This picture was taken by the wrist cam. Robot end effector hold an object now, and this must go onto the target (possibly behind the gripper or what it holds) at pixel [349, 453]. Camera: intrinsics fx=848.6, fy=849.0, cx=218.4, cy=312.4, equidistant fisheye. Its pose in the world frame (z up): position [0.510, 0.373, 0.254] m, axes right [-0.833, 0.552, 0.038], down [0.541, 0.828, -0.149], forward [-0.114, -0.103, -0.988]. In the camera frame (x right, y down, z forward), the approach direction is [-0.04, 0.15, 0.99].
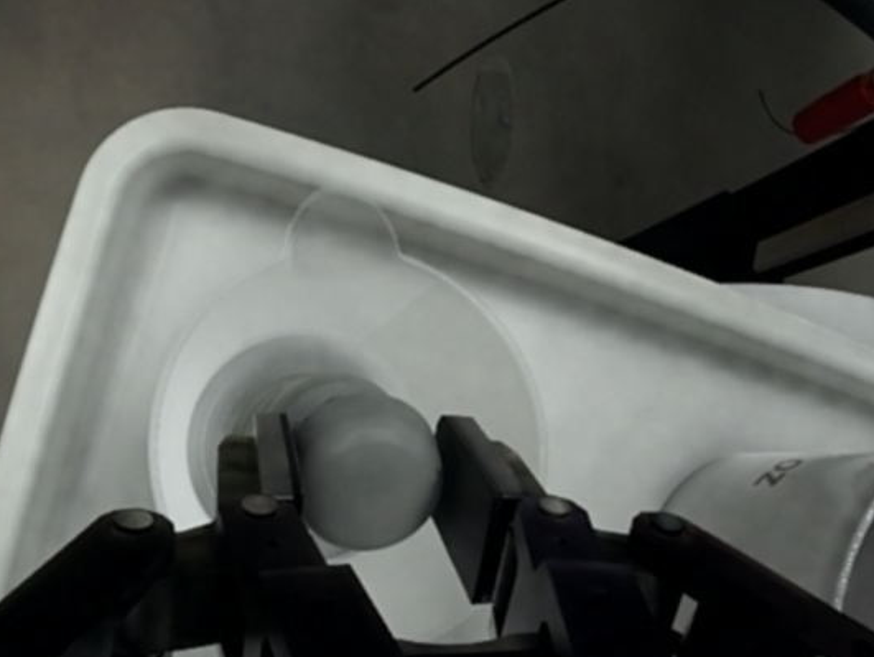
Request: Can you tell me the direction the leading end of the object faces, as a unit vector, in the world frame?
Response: [-0.25, -0.33, -0.91]
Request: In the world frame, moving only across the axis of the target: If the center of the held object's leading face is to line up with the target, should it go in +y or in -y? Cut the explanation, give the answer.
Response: -y
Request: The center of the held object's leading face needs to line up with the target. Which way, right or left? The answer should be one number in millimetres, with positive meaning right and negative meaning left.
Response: -0.5
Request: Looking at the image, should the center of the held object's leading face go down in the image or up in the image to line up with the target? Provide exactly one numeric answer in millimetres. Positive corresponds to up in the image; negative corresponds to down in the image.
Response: 2.3
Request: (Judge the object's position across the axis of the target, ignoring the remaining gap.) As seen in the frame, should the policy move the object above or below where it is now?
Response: Above
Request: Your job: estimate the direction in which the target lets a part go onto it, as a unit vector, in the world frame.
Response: [0.00, 0.00, -1.00]
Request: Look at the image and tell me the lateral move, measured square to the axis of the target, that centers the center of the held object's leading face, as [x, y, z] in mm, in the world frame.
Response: [-0.8, -2.2, 0.0]
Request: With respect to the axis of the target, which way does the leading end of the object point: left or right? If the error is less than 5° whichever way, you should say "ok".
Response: ok
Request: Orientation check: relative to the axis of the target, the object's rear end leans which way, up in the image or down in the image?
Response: down
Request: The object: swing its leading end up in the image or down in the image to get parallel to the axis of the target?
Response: down
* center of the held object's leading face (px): [362, 465]
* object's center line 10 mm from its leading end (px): [370, 488]
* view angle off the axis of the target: 11°
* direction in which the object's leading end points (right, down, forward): [0.00, -0.27, 0.96]
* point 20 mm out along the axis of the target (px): [369, 455]
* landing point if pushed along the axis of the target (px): [352, 464]
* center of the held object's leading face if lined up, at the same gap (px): [359, 454]
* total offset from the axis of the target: 2.3 mm
